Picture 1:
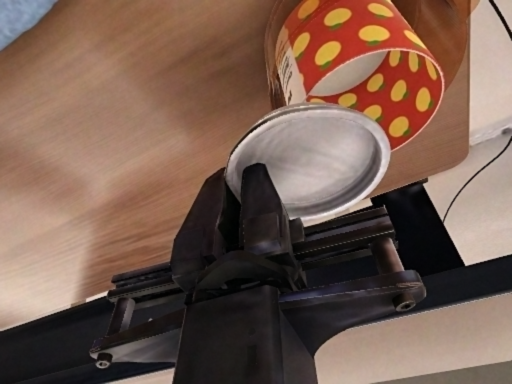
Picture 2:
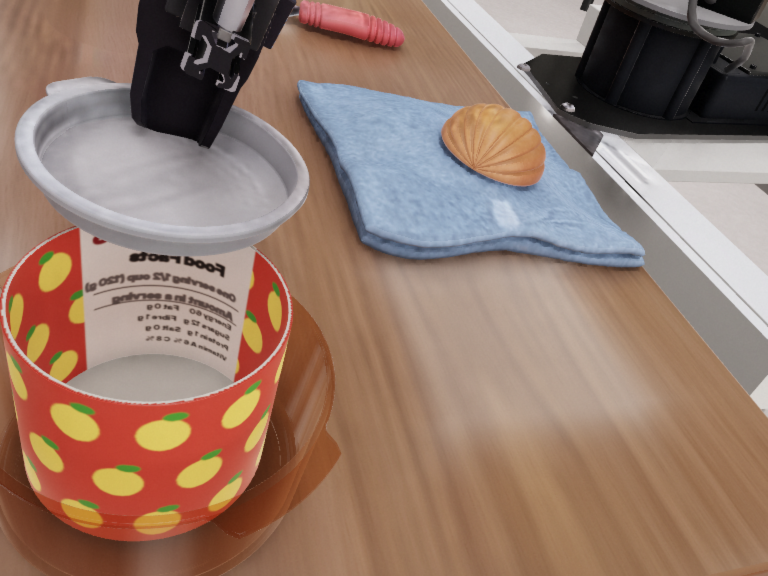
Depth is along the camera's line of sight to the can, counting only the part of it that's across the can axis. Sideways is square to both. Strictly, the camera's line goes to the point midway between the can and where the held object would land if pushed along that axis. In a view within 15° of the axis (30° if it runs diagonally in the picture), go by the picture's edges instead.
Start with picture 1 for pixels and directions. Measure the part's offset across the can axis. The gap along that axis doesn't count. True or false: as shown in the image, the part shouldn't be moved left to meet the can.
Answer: True
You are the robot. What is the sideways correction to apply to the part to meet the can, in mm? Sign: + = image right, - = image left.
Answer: +30 mm
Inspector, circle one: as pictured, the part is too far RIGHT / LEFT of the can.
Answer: Left
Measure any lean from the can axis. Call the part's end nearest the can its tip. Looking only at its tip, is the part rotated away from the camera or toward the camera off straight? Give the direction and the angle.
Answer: Away from the camera, 3°
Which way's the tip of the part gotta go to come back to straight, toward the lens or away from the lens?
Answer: Toward
